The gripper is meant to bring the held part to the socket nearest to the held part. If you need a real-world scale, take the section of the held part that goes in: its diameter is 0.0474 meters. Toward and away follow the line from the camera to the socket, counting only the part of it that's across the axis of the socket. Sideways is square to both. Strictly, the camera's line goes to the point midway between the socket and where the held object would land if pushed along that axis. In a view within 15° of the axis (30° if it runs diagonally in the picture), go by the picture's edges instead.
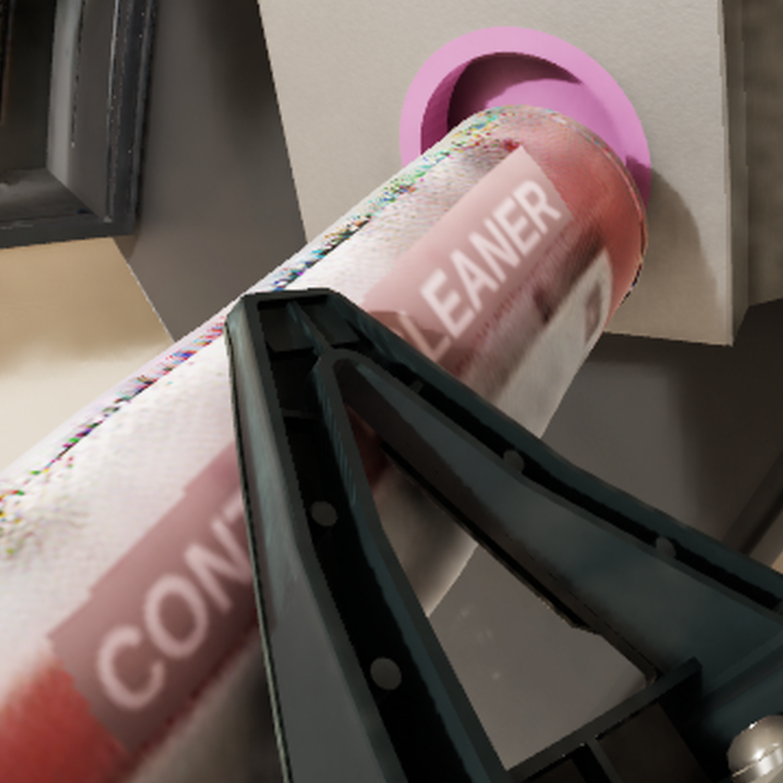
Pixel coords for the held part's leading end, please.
(535,218)
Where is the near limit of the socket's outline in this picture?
(591,88)
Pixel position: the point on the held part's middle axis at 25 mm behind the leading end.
(482,275)
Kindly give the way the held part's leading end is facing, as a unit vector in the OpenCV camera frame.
[0.44, -0.47, 0.76]
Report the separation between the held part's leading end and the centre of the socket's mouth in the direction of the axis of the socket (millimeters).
19.8
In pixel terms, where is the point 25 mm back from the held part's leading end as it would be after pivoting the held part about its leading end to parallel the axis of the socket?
(482,275)
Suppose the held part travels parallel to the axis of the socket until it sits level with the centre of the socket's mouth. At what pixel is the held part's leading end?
(569,182)
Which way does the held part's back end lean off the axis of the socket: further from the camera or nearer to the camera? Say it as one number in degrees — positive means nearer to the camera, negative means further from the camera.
0
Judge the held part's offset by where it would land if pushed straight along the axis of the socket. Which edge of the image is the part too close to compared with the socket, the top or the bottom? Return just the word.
bottom
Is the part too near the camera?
Yes
